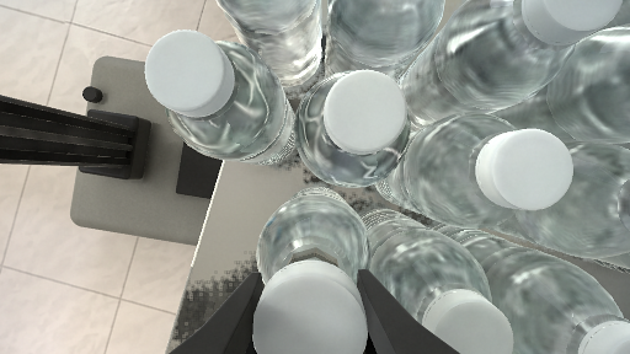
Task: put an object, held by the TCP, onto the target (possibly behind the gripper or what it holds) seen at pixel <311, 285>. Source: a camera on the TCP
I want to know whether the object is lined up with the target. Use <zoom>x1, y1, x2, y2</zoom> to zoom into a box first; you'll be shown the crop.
<zoom>210, 174, 390, 354</zoom>
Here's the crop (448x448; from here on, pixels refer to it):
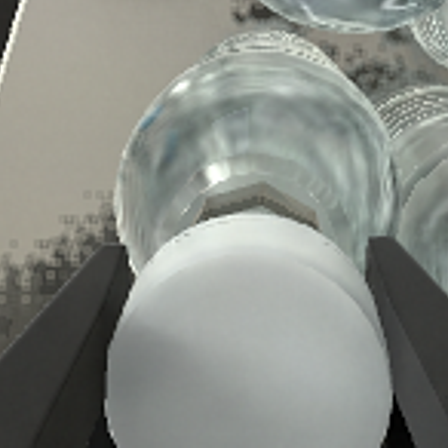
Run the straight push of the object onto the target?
Not yet. Move the object 1.5 mm away from the viewer. Then guide it straight on.
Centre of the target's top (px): [253, 277]
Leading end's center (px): [250, 340]
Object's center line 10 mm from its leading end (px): [248, 377]
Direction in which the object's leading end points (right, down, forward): [0.01, -0.04, 1.00]
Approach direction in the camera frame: [0.01, -0.01, 1.00]
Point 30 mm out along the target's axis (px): [247, 353]
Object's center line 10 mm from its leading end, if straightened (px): [248, 374]
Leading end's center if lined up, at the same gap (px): [247, 353]
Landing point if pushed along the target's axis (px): [255, 266]
